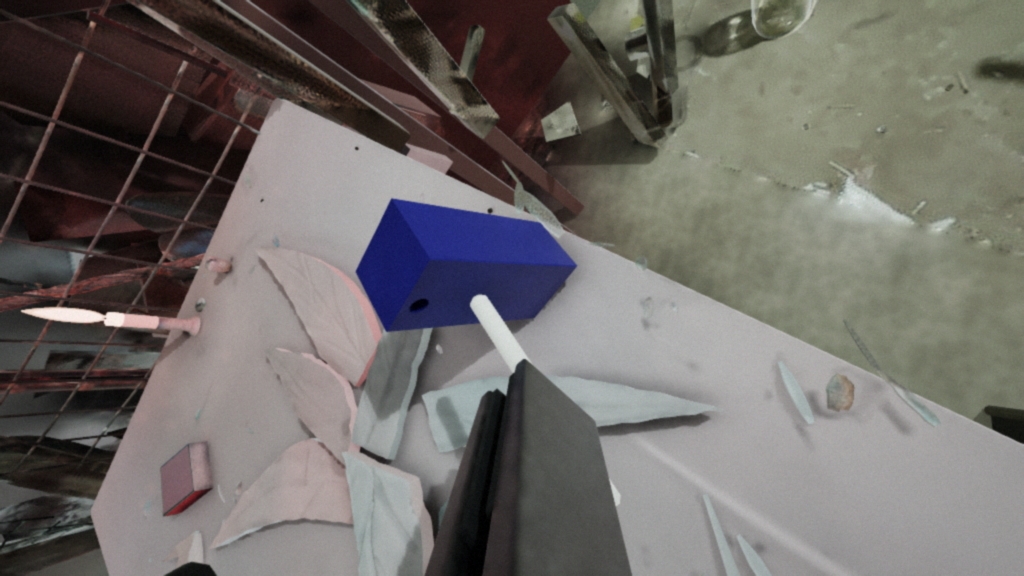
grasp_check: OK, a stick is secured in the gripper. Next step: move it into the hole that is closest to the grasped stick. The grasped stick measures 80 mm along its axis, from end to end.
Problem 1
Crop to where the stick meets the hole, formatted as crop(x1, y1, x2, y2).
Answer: crop(320, 170, 520, 370)
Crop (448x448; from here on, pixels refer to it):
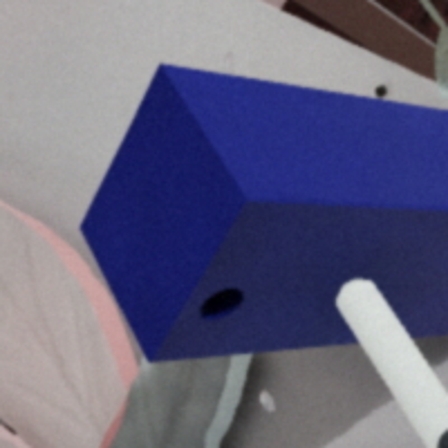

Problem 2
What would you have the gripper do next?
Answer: Shift the stick 19.2 mm to the left and 2.2 mm away from the viewer. Then slide it straight in.

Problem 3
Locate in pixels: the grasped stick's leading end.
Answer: (350, 287)

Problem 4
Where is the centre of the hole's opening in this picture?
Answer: (222, 304)

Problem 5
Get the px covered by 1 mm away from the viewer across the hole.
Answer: 3.2

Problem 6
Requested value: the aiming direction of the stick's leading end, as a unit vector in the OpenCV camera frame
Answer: [-0.51, -0.72, 0.47]

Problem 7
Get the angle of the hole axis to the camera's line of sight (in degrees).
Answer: 57.6

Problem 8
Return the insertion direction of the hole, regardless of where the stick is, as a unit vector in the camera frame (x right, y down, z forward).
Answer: [-0.52, -0.71, 0.47]

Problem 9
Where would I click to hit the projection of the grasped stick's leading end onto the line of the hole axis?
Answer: (252, 356)

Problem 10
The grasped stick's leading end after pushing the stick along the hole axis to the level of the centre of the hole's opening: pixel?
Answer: (317, 238)

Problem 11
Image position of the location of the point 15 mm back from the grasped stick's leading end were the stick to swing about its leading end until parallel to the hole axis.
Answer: (397, 357)
